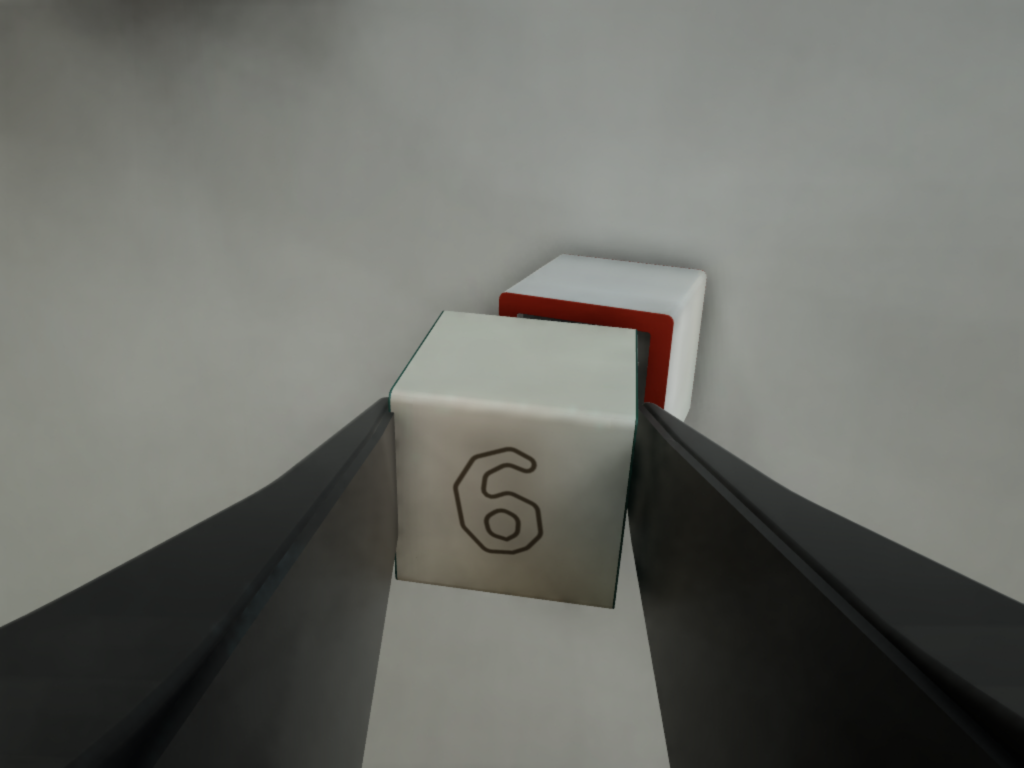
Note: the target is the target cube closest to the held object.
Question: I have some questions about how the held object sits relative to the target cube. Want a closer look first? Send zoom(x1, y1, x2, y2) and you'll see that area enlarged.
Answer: zoom(290, 160, 710, 580)
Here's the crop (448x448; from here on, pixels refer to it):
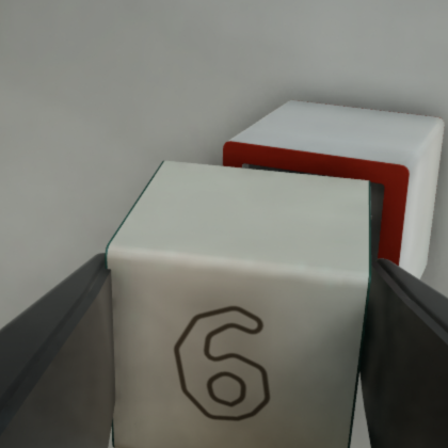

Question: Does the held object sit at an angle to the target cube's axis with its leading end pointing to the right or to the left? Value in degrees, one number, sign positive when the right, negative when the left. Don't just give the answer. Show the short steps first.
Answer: Leading end at [261, 258]
30 mm back along its center line: [230, 371]
If it were straight, that would be at [172, 350]
The difference has a component of 55.5 px to the right
At about 7.71 px/mm, that's 55.5 / 7.71 = 7.2 mm
Its rear end leans asin(7.2 / 30) = 14° that way, so its leading end points to the left
Answer: -14

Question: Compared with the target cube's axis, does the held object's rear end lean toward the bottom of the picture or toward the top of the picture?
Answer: down

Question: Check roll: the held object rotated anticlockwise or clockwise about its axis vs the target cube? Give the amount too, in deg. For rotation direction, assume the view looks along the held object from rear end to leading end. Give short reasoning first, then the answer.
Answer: Across its leading end, its midline runs from [164, 248] to [360, 268]
Matched to the target cube, that would run from [164, 250] to [361, 266]
So it's rolled about 2° clockwise
Answer: clockwise, 2°

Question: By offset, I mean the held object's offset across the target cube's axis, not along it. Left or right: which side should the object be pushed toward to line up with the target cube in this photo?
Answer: right

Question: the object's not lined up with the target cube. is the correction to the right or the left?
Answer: to the right

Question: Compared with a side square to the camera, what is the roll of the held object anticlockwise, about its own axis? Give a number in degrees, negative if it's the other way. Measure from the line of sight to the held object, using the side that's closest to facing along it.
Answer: +10
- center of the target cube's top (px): [306, 242]
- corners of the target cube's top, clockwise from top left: [221, 139], [411, 165], [391, 344], [218, 307]
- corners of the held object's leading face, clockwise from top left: [164, 157], [372, 177], [350, 351], [164, 329]
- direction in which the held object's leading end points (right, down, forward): [0.15, -0.43, 0.89]
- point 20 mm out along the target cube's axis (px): [261, 294]
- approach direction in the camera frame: [0.38, -0.35, 0.85]
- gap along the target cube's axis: 7.6 mm
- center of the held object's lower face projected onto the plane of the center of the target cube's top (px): [278, 240]
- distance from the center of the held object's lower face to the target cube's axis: 4.8 mm
